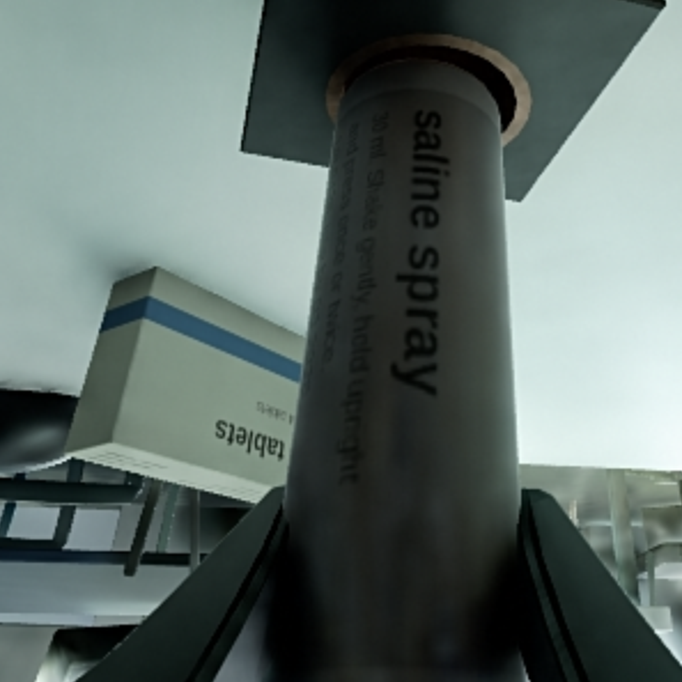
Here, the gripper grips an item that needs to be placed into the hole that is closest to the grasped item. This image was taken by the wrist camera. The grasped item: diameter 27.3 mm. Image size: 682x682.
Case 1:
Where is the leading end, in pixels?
(419, 112)
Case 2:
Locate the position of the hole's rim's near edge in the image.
(431, 44)
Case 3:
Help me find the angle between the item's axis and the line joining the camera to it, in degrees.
47 degrees
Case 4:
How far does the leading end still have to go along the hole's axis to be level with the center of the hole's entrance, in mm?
1.2 mm
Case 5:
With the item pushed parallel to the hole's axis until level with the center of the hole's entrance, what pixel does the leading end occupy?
(419, 106)
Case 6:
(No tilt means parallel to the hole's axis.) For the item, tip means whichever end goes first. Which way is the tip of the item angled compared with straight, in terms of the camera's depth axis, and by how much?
Away from the camera, 4°
